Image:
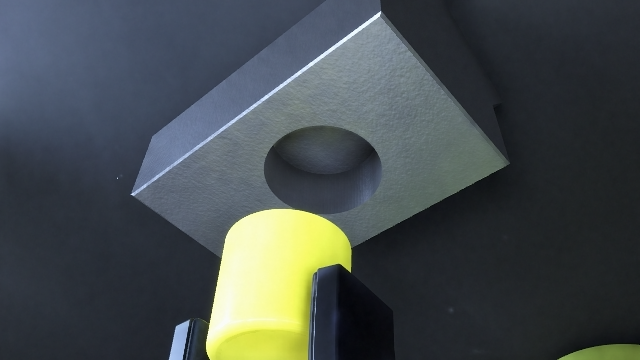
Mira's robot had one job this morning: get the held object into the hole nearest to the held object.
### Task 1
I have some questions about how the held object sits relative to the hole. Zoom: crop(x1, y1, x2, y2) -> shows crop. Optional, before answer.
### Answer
crop(110, 20, 450, 360)
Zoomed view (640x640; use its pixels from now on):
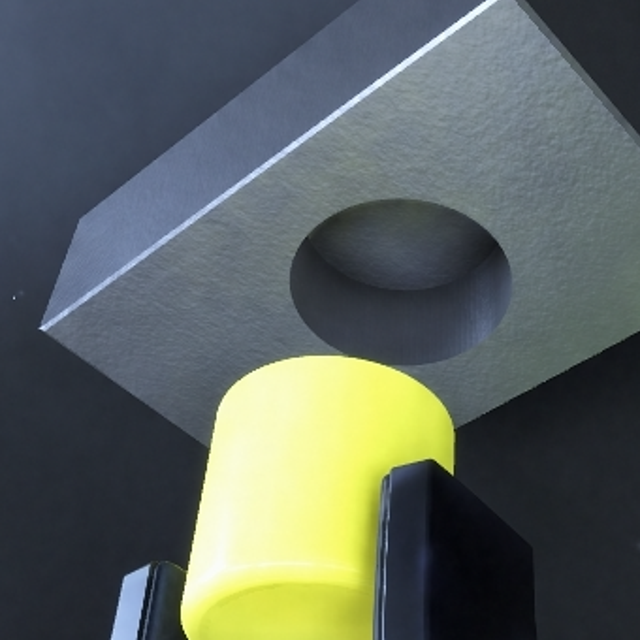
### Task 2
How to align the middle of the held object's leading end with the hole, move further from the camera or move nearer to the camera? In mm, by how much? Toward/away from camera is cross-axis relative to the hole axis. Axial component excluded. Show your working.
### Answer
Leading end at (335, 433), hole at (400, 287)
Gap along the axis ≈ 26.6 mm
Pushed straight in, it lands at (347, 296)
Its miss has a component of 12.0 px further from the camera
Scale that way ≈ 5.11 px/mm
Offset = 12.0 / 5.11 = 2.3 mm
So: nearer, 2.3 mm
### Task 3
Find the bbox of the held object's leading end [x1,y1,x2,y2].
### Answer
[216, 355, 454, 501]
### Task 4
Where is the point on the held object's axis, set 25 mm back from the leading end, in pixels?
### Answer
(317, 607)
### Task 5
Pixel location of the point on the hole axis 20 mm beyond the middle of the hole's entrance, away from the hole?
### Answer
(396, 387)
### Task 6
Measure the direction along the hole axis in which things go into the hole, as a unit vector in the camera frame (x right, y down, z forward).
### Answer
[0.03, -0.67, 0.74]
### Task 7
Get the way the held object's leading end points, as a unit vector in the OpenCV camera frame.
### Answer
[0.05, -0.72, 0.69]
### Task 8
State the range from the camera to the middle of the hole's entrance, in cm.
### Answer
16.9 cm
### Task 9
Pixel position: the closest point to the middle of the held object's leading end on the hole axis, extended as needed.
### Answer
(395, 425)
